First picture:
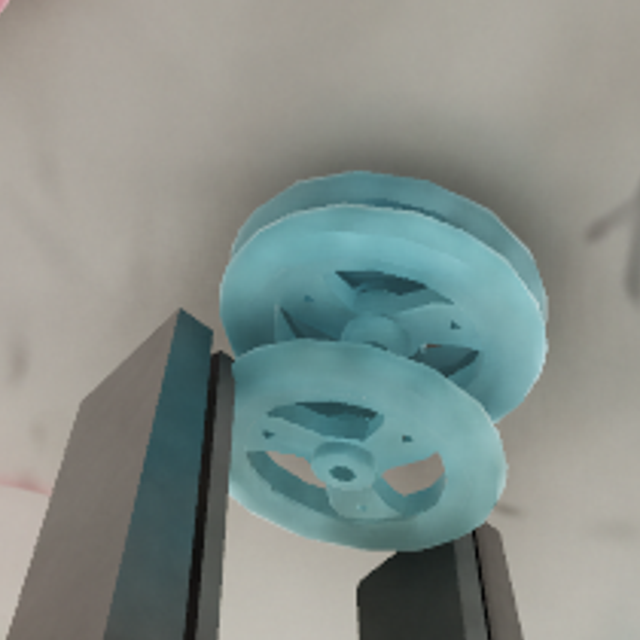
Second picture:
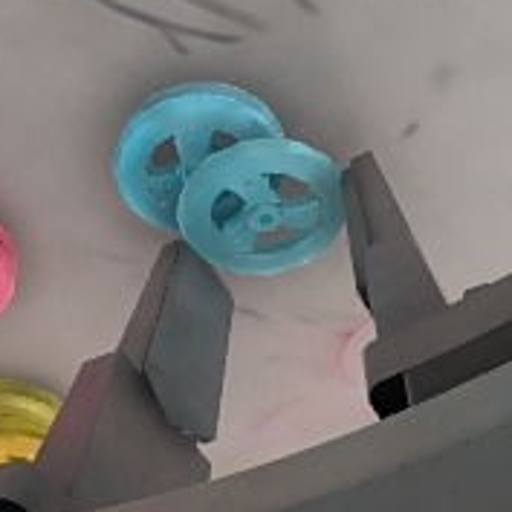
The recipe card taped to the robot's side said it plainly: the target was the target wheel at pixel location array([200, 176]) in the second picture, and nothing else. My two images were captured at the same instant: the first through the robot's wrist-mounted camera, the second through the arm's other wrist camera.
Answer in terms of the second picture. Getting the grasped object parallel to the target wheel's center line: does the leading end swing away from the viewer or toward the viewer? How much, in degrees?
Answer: 0 deg
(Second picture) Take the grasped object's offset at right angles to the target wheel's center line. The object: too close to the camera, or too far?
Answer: Too far
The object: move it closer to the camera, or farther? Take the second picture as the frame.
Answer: Closer
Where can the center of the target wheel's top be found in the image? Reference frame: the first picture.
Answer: (374, 350)
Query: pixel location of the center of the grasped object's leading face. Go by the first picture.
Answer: (352, 431)
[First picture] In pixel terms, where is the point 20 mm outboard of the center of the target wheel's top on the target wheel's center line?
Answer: (330, 542)
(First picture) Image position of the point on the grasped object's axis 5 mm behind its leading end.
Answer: (342, 473)
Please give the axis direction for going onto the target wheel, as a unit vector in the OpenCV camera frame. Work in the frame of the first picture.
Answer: [0.20, -0.69, 0.69]
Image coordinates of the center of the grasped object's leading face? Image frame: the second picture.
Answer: (262, 201)
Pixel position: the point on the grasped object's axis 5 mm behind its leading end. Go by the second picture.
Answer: (266, 219)
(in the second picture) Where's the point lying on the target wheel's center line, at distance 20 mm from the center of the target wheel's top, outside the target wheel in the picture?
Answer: (208, 256)
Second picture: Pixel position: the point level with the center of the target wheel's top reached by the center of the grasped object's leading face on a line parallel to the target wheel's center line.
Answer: (262, 199)
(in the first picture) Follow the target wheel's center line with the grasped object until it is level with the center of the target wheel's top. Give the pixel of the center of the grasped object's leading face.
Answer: (353, 425)
